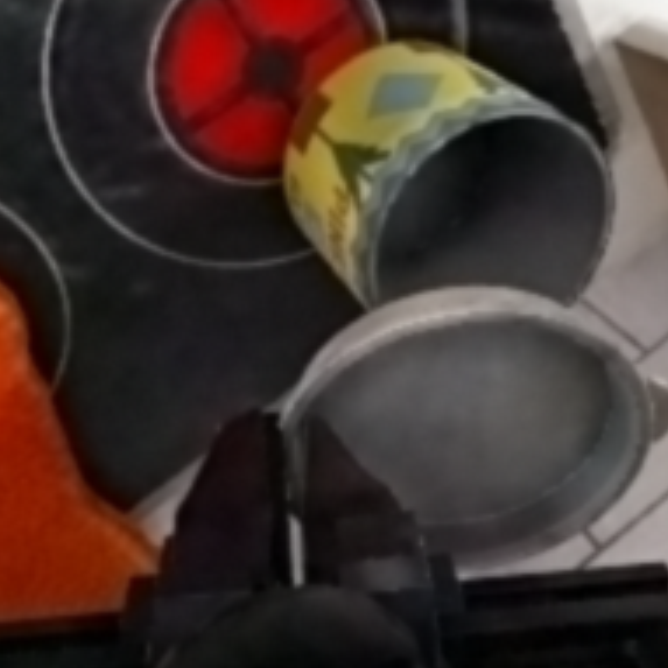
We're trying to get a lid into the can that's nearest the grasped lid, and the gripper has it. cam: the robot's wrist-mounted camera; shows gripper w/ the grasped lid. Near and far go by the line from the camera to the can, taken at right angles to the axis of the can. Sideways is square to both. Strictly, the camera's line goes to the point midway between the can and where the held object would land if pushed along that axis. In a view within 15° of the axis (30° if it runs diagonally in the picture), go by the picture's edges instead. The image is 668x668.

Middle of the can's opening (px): (497, 241)
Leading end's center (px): (454, 411)
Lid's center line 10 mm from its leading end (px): (465, 457)
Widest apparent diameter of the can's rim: 267 px
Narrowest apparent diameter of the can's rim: 198 px
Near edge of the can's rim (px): (424, 161)
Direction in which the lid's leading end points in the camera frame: [-0.08, -0.51, 0.86]
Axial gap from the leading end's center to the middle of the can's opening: 0.0374 m
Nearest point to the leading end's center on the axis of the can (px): (603, 331)
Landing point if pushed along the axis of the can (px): (367, 305)
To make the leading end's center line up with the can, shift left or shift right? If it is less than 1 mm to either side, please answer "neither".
Right
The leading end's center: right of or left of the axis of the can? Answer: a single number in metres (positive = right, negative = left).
-0.0295
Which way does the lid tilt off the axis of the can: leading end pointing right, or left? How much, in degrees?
Right, 20°
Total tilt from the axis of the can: 21°
